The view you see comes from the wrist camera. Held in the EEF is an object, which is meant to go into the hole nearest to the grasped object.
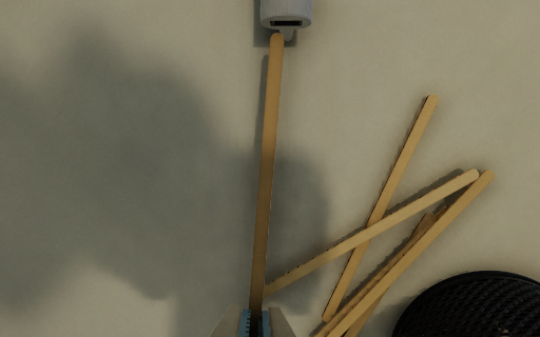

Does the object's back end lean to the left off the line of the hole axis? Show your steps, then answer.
Leading end at (277, 33)
50 mm back along its center line: (265, 180)
If it were straight, that would be at (275, 179)
The difference has a component of 9.0 px to the left
At about 2.82 px/mm, that's 9.0 / 2.82 = 3.2 mm
Its back end leans asin(3.2 / 50) = 4° that way, so its leading end points to the right
Final answer: yes
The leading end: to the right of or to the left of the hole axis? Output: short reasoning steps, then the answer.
Leading end at (277, 33), hole at (286, 23)
Gap along the axis ≈ 3.0 mm
Pushed straight in, it lands at (278, 23)
Its miss has a component of 8.1 px to the left
Scale that way ≈ 3.01 px/mm
Offset = 8.1 / 3.01 = 2.7 mm
Final answer: left
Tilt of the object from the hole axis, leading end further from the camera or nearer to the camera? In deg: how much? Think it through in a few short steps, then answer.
Leading end at (277, 33)
50 mm back along its center line: (265, 180)
If it were straight, that would be at (275, 179)
The difference has a component of 2.2 px nearer to the camera
At about 0.57 px/mm, that's 2.2 / 0.57 = 3.9 mm
Its back end leans asin(3.9 / 50) = 4° that way, so its leading end points further from the camera
Final answer: 4° further
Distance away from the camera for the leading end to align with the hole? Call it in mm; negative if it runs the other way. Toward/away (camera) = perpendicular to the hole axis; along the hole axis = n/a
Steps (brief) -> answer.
Leading end at (277, 33), hole at (286, 23)
Gap along the axis ≈ 3.0 mm
Pushed straight in, it lands at (278, 23)
Its miss has a component of 0.5 px further from the camera
Scale that way ≈ 0.87 px/mm
Offset = 0.5 / 0.87 = 0.6 mm
Final answer: -0.6
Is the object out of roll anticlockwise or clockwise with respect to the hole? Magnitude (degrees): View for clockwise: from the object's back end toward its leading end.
Can't tell exactly from this view: somewhere between 22° clockwise and 12° anticlockwise. A closer look or another angle would help.
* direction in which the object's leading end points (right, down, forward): [0.08, -0.99, -0.09]
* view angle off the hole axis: 75°
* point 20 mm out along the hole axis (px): (284, 85)
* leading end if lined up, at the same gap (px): (285, 32)
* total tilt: 6°
